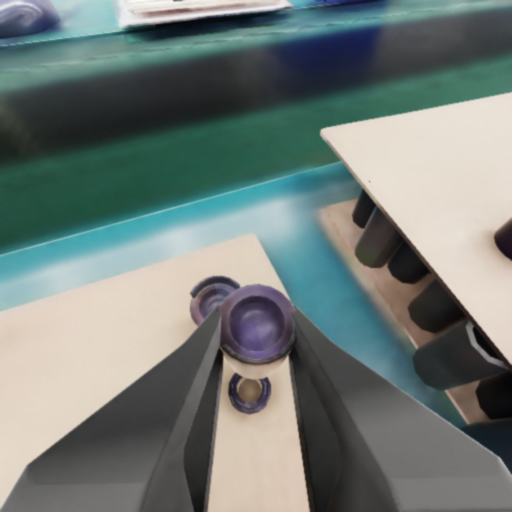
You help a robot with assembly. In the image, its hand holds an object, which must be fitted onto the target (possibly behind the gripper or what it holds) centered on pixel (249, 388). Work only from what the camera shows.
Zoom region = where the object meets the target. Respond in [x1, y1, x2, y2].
[150, 220, 360, 430]
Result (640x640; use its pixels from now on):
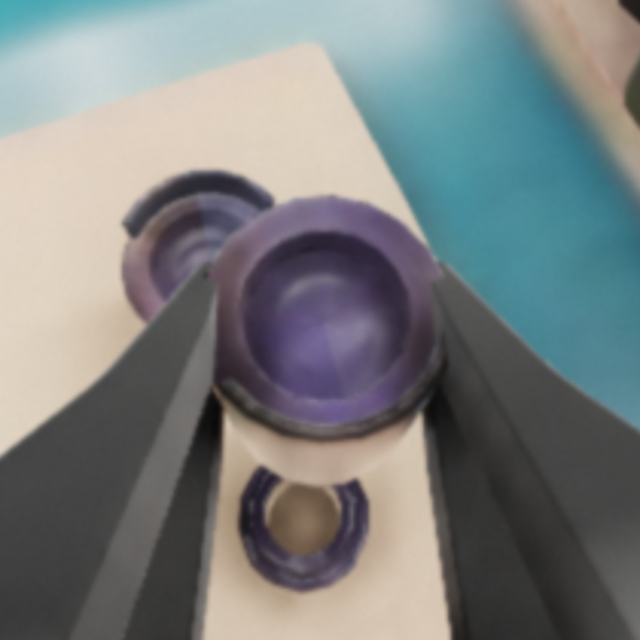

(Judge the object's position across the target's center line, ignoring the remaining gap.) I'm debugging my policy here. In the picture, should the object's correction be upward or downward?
Downward

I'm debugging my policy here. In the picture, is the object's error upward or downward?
Upward

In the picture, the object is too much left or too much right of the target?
Too much right

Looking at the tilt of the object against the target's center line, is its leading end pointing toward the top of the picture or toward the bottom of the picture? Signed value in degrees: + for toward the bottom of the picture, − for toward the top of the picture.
-6.0

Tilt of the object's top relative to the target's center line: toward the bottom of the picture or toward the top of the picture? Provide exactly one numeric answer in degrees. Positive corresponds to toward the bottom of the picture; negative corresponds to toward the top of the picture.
6.0
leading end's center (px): (320, 384)
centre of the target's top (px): (303, 512)
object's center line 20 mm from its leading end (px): (322, 356)
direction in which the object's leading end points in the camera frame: [-0.01, 0.48, 0.88]
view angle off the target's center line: 9.3°

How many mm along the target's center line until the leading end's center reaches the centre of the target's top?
Can't tell exactly from nearly end-on: roughly 28 to 47 mm. A side view would settle it.
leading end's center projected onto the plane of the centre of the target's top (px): (319, 437)
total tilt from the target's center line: 6.0°
